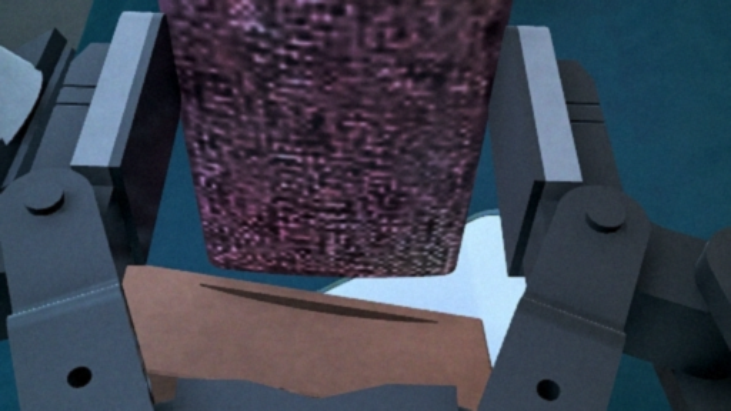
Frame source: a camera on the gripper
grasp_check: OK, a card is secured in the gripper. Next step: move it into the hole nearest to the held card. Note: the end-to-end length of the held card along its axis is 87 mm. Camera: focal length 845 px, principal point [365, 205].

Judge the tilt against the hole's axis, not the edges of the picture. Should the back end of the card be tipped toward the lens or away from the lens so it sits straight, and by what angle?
Away from the lens, 20°
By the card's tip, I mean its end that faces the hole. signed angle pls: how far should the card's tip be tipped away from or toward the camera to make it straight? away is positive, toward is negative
-20°
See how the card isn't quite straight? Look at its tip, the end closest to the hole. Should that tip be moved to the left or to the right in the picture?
Left
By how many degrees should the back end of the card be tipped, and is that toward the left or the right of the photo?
8°, toward the right.
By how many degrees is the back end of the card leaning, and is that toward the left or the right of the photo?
8°, toward the left.
